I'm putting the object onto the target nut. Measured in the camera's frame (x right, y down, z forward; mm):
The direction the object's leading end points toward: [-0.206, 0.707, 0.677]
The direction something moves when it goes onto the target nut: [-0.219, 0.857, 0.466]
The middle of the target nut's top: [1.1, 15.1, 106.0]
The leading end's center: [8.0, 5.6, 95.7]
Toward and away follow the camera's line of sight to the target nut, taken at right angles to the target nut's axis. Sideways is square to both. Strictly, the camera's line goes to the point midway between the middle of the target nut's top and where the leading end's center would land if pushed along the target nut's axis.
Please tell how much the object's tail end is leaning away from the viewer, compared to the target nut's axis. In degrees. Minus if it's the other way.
-15

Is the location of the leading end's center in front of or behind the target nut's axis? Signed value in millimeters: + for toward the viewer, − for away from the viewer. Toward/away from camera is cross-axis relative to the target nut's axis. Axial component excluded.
+3.7

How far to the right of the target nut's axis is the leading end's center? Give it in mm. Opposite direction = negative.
+4.7
